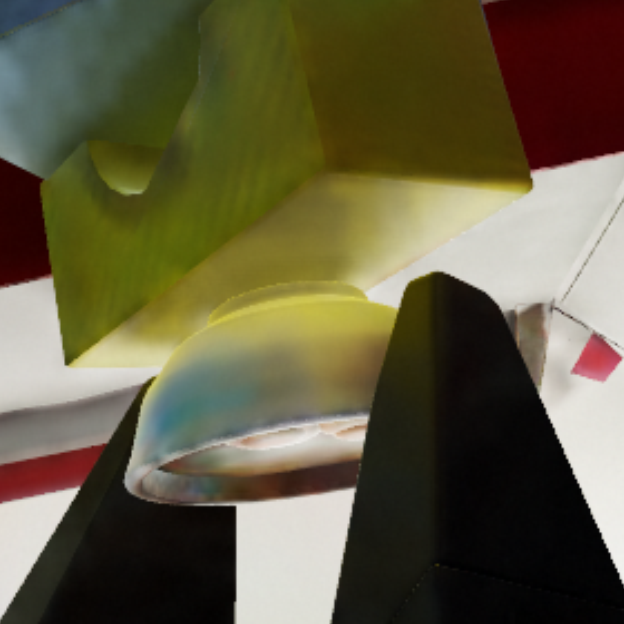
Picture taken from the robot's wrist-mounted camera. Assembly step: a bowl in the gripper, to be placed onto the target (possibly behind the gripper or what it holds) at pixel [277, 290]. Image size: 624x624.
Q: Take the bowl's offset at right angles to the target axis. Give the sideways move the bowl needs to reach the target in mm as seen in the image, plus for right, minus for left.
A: -0.7 mm
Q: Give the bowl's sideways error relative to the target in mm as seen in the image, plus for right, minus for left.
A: +0.7 mm
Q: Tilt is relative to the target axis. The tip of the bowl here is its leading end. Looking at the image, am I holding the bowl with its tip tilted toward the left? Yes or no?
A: No
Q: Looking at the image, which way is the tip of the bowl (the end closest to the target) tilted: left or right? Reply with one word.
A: right
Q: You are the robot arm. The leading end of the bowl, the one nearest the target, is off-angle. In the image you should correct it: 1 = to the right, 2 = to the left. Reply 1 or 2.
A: 2
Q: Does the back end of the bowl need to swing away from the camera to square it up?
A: Yes
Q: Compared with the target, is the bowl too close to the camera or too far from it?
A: Too far
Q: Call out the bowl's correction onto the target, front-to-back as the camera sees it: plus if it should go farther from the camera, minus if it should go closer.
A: -2.1 mm
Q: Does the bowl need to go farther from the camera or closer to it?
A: Closer to the camera, by 2.1 mm.
